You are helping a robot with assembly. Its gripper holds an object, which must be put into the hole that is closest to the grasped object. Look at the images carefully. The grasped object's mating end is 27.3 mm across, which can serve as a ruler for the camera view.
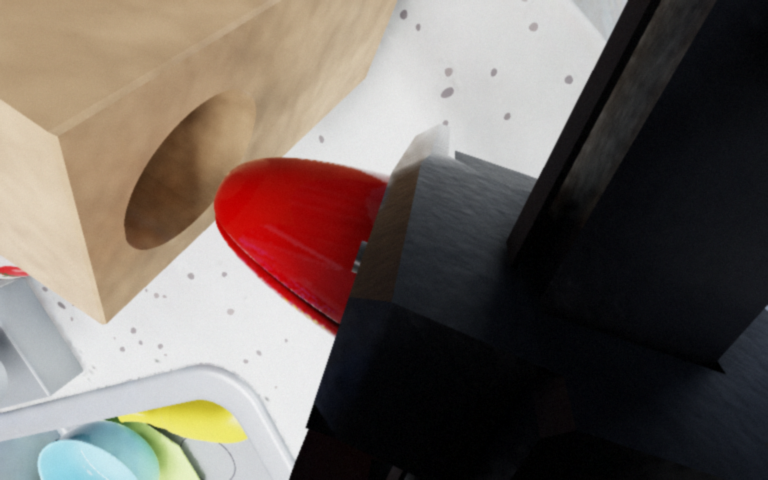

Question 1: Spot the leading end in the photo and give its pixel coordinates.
(225, 189)

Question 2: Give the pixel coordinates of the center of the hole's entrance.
(197, 172)

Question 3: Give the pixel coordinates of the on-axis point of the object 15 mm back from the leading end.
(307, 228)

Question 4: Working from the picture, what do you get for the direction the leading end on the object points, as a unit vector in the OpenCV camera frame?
[-0.90, -0.42, 0.10]

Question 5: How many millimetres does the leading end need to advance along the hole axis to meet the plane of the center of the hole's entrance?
5.5 mm

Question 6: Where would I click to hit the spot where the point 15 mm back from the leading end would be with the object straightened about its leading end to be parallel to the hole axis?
(301, 242)

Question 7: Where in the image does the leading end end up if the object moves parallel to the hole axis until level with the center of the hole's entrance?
(197, 170)

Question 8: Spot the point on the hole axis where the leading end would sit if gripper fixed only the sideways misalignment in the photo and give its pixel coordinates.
(225, 191)

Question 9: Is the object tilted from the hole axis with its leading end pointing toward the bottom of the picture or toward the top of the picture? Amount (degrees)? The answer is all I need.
down, 9.0°

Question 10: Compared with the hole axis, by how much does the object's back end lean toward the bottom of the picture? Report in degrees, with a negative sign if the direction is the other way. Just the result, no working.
-9.0

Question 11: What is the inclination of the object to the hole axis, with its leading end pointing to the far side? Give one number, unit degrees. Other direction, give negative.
6.2

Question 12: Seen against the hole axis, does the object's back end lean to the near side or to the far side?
near side

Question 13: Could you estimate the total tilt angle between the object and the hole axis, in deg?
10.9°
